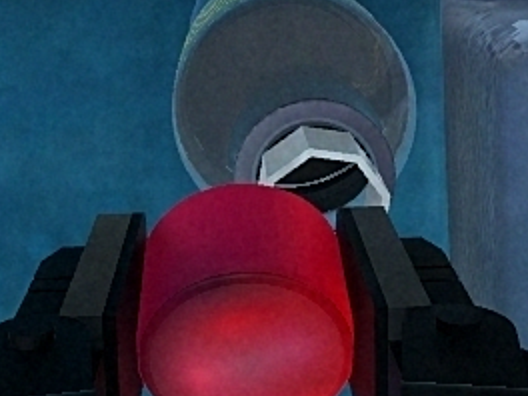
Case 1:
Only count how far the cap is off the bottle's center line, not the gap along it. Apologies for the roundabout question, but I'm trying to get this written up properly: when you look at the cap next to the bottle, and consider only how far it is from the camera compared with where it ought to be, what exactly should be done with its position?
Move it farther from the camera
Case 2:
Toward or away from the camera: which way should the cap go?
Away from the camera
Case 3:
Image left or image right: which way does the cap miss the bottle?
Image left
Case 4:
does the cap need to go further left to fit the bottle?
no
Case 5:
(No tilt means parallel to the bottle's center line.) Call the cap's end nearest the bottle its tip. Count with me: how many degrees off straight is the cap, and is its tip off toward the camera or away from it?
17 degrees, toward the camera.
